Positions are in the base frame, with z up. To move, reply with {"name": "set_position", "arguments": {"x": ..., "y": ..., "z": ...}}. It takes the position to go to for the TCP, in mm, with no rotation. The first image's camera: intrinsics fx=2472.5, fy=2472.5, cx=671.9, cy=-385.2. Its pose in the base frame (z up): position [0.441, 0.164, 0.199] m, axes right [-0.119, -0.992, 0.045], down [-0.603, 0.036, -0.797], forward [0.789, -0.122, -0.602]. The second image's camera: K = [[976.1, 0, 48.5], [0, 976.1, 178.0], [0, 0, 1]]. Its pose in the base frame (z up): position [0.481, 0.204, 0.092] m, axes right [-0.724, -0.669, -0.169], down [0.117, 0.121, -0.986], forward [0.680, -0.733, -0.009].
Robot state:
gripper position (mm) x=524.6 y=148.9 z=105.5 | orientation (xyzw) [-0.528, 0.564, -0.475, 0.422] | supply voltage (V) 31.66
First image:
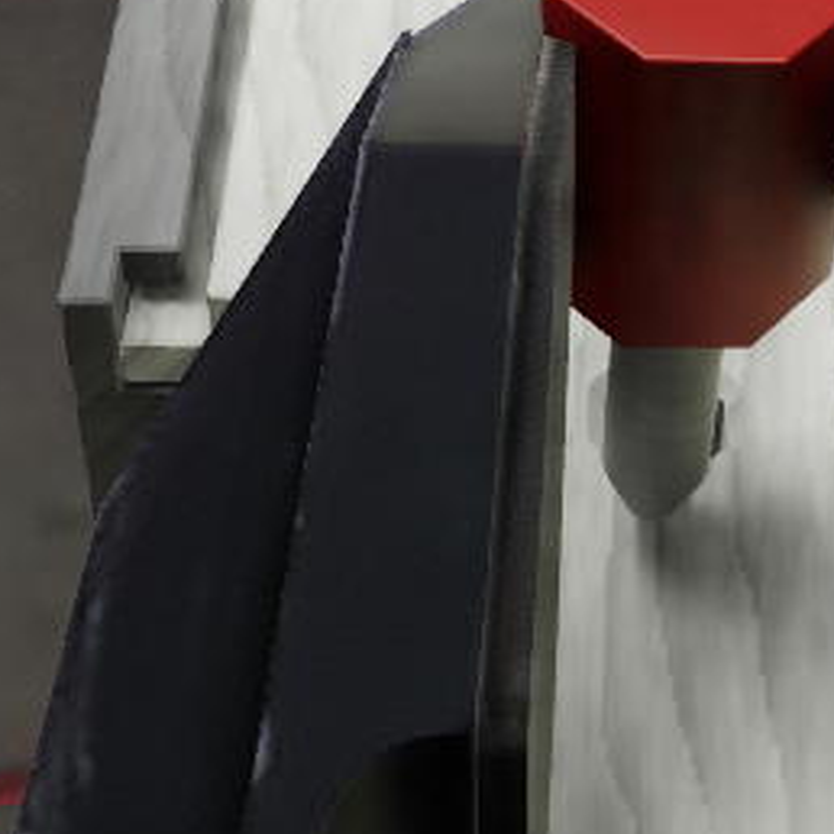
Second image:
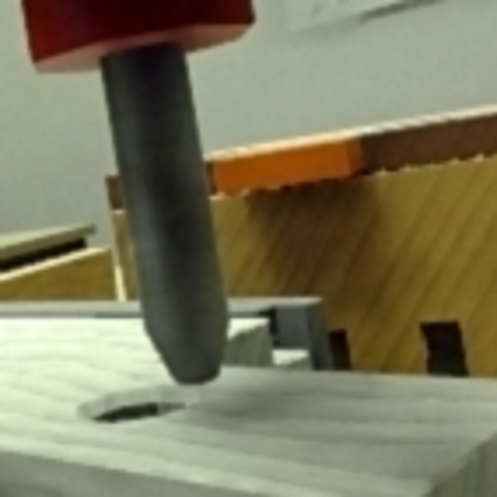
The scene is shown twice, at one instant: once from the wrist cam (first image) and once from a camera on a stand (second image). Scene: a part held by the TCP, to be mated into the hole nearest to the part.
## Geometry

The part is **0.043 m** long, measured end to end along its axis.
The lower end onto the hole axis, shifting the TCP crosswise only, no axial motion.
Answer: {"name": "set_position", "arguments": {"x": 531.7, "y": 147.2, "z": 105.5}}
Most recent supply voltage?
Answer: 31.66 V
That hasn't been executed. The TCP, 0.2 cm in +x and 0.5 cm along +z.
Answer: {"name": "set_position", "arguments": {"x": 526.6, "y": 148.9, "z": 110.5}}
